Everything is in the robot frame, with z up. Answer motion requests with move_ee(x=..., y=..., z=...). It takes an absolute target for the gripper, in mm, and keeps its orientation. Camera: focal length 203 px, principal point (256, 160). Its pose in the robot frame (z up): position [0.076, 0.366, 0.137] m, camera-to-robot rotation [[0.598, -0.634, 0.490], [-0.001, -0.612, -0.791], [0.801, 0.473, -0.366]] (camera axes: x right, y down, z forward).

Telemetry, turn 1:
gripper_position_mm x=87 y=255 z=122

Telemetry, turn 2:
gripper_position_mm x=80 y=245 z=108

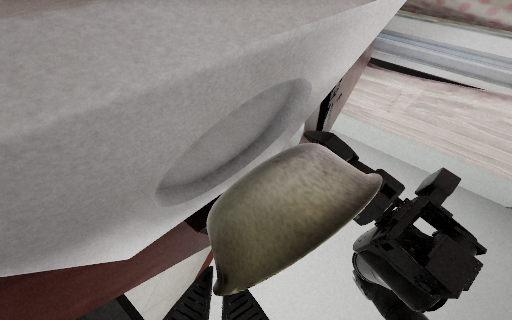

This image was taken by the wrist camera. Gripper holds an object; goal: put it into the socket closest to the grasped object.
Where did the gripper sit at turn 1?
x=87 y=255 z=122
